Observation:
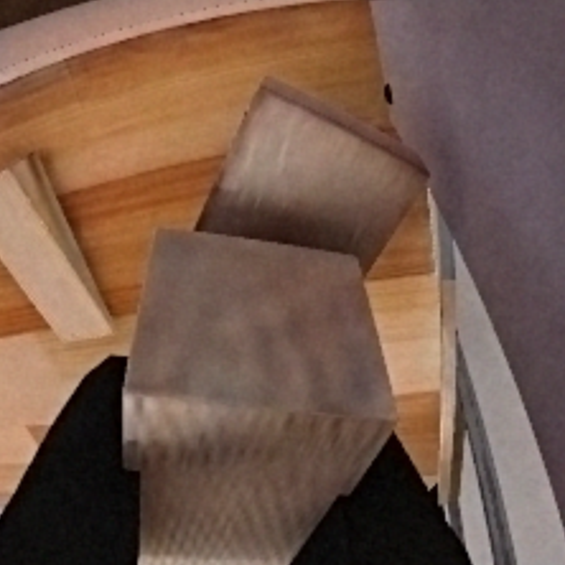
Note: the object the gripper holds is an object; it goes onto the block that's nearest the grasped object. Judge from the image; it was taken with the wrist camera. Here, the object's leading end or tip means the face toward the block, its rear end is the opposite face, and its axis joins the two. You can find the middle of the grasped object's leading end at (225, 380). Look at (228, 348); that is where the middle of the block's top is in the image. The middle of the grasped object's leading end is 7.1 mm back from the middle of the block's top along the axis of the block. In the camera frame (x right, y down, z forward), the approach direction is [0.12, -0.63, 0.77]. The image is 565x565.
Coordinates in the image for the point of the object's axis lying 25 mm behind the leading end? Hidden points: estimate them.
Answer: (224, 508)

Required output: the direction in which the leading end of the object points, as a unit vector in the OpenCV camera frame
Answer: [-0.02, -0.74, 0.67]

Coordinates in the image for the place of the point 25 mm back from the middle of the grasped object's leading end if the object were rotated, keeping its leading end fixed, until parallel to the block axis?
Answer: (199, 494)

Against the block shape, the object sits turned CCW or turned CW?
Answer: CCW

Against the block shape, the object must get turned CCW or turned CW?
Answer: CW

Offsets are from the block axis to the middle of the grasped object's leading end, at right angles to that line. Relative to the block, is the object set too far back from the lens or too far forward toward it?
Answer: Too far back from the lens, 2 mm.

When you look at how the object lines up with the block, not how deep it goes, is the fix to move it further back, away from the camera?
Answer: No

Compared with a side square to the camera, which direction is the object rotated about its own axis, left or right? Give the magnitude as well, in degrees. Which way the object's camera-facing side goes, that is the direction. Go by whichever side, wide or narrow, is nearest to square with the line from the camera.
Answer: Right, 8°

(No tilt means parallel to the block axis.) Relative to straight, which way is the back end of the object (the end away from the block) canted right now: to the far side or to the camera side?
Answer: Far side

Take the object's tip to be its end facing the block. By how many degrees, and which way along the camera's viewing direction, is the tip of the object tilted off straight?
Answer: 7° toward the camera

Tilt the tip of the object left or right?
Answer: Right

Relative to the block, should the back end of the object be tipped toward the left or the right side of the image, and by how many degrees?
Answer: Toward the left side, 10 degrees

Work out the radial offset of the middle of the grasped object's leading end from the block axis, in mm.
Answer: 2 mm
